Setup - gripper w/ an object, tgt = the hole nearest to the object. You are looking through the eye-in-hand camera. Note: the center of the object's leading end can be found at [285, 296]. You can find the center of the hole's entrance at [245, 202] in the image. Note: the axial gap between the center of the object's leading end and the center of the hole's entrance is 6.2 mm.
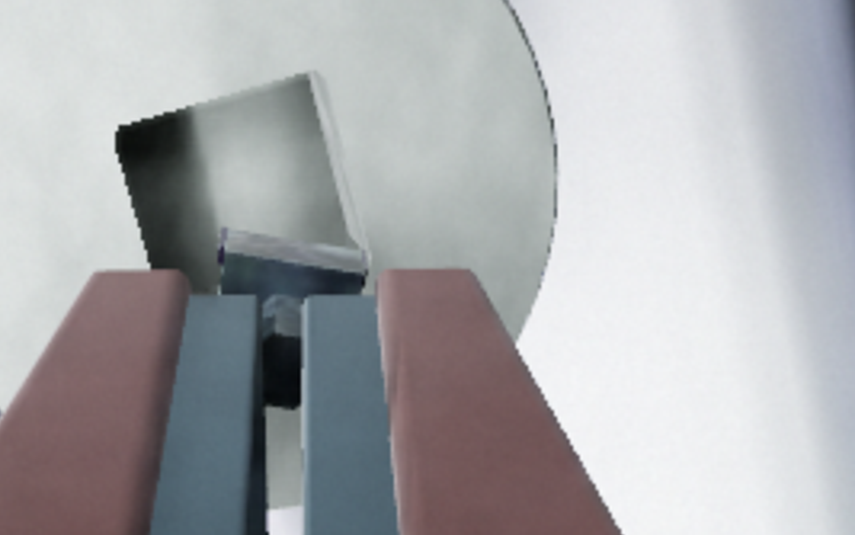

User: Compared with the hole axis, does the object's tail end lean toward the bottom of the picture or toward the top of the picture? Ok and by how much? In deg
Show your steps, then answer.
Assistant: Leading end at [285, 296]
10 mm back along its center line: [284, 367]
If it were straight, that would be at [321, 350]
The difference has a component of 16.4 px toward the bottom of the picture
At about 23.93 px/mm, that's 16.4 / 23.93 = 0.7 mm
Its tail end leans asin(0.7 / 10) = 4° that way, so its leading end points toward the top of the picture
Final answer: 4 deg down
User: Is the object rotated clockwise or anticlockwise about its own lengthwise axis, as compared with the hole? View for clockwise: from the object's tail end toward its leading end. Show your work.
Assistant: Across its leading end, its midline runs from [213, 284] to [356, 307]
Matched to the hole, that would run from [215, 313] to [355, 278]
So it's rolled about 23° clockwise
Final answer: Clockwise
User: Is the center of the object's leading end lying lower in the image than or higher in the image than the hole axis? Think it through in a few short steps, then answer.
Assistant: Leading end at [285, 296], hole at [245, 202]
Gap along the axis ≈ 6.2 mm
Pushed straight in, it lands at [266, 266]
Its miss has a component of 65.1 px toward the bottom of the picture
Scale that way ≈ 21.71 px/mm
Offset = 65.1 / 21.71 = 3.0 mm
Final answer: Lower
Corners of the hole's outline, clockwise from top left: [110, 129], [323, 67], [374, 272], [169, 333]
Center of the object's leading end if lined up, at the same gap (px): [263, 229]
